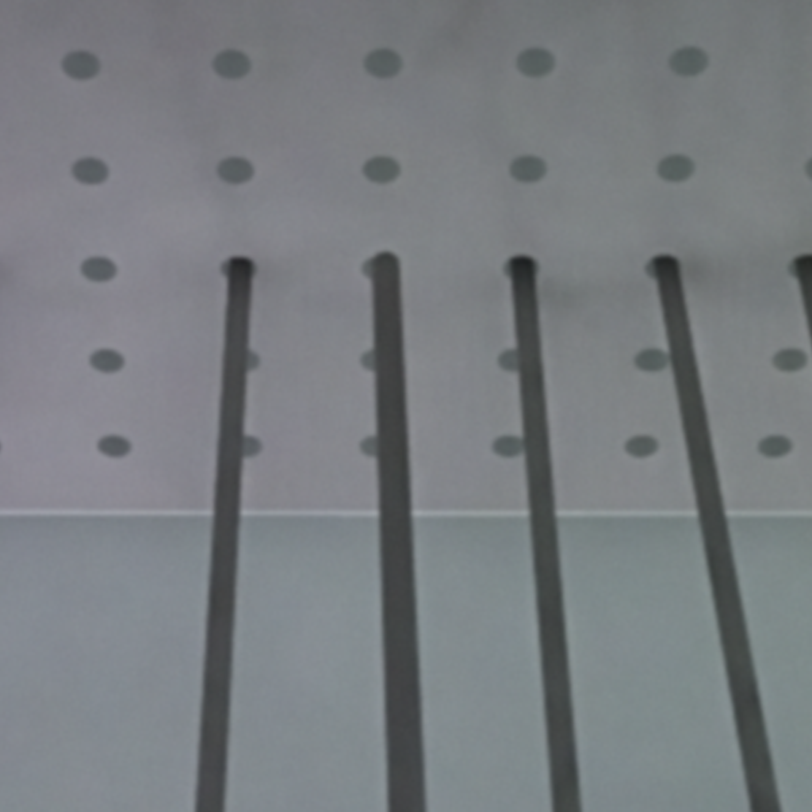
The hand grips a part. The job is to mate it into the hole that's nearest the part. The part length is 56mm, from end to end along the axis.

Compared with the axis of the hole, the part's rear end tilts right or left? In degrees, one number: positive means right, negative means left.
1
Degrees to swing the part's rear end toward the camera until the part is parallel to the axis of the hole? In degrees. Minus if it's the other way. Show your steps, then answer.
Leading end at [385, 257]
30 mm back along its center line: [400, 652]
If it were straight, that would be at [393, 733]
The difference has a component of 69.7 px toward the camera
At about 12.12 px/mm, that's 69.7 / 12.12 = 5.8 mm
Its rear end leans asin(5.8 / 30) = 11° that way, so its leading end points away from the camera
=> -11
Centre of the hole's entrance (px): [383, 63]
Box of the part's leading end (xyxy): [371, 245, 399, 268]
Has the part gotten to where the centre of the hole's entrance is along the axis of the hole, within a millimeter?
No
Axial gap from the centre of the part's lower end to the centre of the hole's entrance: 16.2 mm
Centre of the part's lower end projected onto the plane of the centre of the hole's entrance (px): [382, 67]
